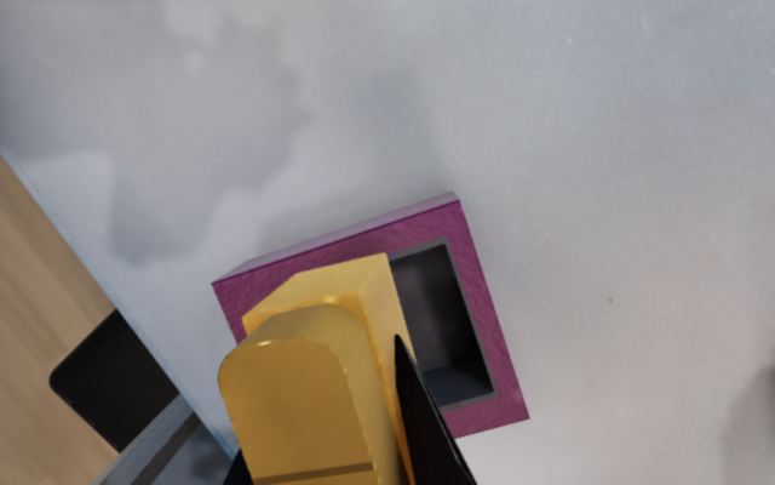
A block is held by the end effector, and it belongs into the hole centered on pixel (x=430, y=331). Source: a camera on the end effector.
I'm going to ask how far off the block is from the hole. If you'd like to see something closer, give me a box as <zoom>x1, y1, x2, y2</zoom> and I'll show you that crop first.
<zoom>120, 15, 590, 485</zoom>
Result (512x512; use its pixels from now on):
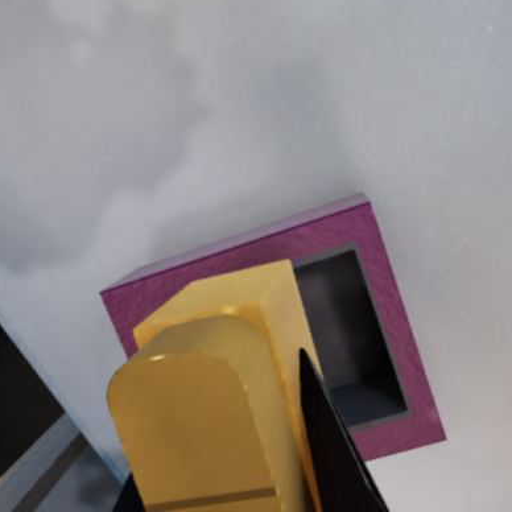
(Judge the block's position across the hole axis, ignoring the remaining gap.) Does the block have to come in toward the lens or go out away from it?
out
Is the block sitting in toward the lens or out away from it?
in
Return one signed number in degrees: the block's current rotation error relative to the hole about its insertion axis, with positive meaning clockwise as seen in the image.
3.9
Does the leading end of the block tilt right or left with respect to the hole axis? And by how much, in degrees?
4.7° right
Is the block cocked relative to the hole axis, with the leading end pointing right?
yes
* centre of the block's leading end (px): (268, 367)
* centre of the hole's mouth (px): (338, 345)
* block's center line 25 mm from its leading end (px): (248, 411)
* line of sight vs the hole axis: 22.3°
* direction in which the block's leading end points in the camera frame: [0.15, -0.21, 0.97]
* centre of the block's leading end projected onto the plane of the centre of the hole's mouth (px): (278, 329)
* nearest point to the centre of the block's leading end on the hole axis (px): (340, 387)
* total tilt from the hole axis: 4.9°
